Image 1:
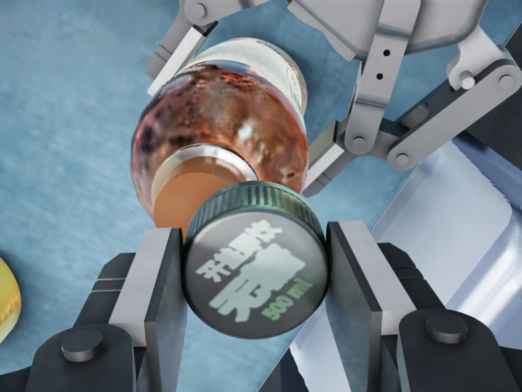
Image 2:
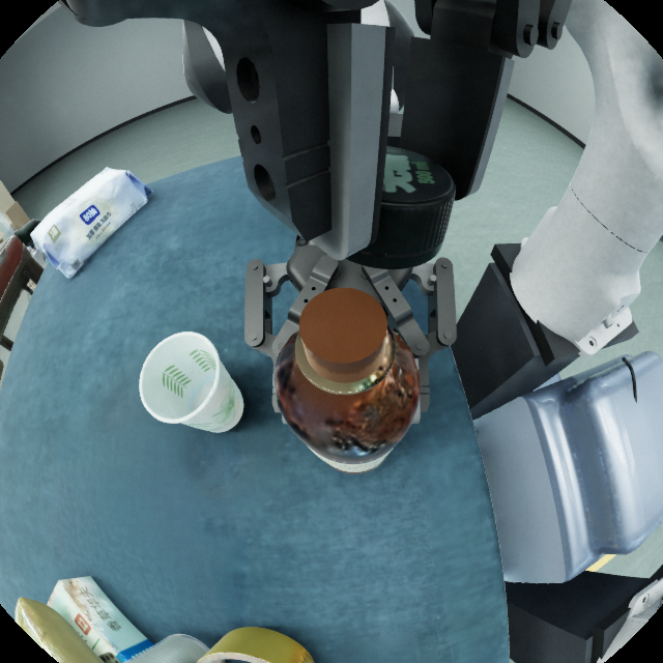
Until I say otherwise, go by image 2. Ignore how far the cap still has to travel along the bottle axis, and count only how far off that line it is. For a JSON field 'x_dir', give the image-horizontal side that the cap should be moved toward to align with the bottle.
left

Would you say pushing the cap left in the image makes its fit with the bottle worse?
No

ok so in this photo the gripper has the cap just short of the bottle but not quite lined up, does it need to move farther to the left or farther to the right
farther to the left

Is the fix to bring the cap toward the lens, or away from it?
Toward the lens, 13 mm.

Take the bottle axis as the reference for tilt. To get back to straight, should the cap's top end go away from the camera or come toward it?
Toward

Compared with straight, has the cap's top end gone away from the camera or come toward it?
Away

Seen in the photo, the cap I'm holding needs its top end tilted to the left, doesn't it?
Yes

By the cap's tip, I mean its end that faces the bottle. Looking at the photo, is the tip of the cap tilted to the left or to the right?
To the left.
